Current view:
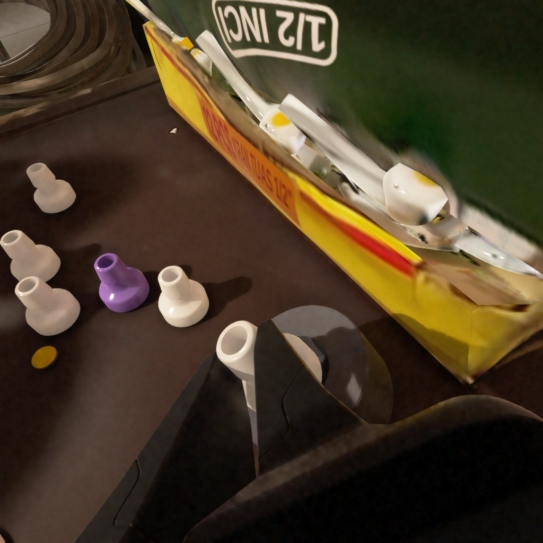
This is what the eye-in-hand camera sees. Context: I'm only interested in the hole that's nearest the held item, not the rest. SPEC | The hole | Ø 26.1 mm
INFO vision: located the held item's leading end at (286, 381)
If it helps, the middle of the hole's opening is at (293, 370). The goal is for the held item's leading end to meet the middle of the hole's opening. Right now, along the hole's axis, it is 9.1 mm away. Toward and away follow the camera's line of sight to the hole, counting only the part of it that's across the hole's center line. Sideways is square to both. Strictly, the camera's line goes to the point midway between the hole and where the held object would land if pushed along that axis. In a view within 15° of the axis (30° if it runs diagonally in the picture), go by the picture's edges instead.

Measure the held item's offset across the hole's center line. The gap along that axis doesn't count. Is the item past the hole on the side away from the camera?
No
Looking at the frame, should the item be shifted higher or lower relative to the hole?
Higher
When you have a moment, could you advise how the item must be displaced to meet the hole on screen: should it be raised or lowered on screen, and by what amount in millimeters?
Raised, 4.0 mm
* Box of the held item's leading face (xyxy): [252, 344, 322, 421]
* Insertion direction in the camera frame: [0.52, 0.57, 0.64]
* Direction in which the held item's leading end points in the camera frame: [0.51, 0.56, 0.65]
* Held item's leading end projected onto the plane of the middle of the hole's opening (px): (300, 391)
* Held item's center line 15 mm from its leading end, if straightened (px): (260, 360)
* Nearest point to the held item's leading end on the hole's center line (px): (279, 359)
